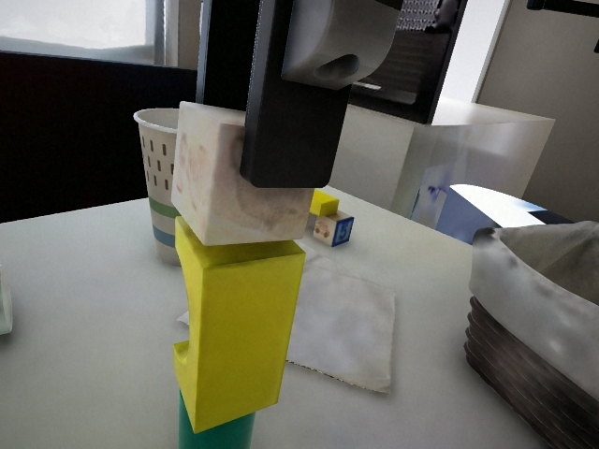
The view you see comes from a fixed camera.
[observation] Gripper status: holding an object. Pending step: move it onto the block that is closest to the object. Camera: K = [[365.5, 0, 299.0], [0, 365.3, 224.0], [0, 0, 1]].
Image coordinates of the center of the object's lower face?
[235, 220]

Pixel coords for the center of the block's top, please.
[238, 234]

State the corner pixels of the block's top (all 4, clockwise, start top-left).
[174, 216], [263, 210], [307, 252], [202, 268]

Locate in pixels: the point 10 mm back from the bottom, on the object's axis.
[240, 186]

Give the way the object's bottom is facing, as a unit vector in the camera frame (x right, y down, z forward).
[-0.21, 0.91, 0.36]

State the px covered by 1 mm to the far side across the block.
1.6

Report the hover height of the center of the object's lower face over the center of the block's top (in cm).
0.46

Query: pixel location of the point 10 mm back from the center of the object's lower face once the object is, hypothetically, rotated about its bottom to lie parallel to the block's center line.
[238, 187]

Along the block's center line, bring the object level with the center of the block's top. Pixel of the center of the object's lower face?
[233, 235]

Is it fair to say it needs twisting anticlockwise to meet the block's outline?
No

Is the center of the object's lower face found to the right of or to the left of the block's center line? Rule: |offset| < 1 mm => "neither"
left

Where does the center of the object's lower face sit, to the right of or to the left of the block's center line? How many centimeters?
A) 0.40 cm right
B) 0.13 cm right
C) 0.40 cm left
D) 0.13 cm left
D

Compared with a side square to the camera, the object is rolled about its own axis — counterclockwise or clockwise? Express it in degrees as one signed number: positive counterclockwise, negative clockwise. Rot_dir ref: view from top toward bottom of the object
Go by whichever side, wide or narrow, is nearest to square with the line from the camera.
27

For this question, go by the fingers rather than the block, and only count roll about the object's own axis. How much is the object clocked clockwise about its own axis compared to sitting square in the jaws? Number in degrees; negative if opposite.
0

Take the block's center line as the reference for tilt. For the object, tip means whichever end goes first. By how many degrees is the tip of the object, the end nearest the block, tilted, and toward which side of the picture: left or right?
4° to the left

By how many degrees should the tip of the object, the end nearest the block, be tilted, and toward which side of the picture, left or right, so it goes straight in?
4° to the right

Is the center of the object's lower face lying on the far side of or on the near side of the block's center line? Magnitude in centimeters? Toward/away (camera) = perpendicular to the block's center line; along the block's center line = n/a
0.09 cm to the near side

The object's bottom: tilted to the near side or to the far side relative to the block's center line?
near side

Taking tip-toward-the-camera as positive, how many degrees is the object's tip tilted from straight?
3 degrees
